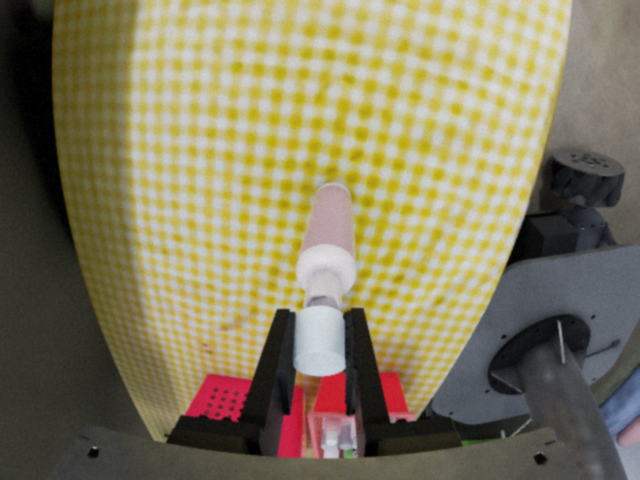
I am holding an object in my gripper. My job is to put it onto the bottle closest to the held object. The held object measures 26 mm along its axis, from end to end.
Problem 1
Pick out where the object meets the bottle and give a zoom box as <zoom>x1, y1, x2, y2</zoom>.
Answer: <zoom>250, 240, 380, 370</zoom>
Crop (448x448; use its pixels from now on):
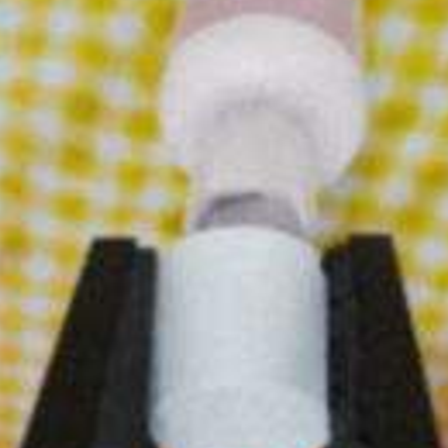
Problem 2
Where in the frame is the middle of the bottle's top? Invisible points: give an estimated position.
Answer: [250, 232]
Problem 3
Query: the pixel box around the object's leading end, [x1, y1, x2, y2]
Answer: [155, 224, 329, 324]
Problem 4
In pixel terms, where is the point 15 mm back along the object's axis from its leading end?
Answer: [241, 363]
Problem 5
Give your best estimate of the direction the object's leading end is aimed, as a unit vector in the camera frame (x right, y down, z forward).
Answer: [0.01, -0.65, 0.76]
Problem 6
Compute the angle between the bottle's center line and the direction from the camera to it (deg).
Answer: 42
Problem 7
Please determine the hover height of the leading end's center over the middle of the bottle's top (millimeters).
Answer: 10.2
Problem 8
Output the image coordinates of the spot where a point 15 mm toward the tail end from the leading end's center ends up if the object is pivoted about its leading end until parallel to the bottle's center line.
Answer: [234, 352]
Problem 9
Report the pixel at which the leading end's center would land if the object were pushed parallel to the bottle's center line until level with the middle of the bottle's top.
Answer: [247, 231]
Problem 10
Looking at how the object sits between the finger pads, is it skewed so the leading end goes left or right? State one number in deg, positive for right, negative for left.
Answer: 0
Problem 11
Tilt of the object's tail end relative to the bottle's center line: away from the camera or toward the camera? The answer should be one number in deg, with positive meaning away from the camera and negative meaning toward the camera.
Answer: 10
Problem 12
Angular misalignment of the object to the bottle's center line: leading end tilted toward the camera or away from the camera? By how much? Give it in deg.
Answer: 10° toward
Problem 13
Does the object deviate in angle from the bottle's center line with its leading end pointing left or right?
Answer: Left
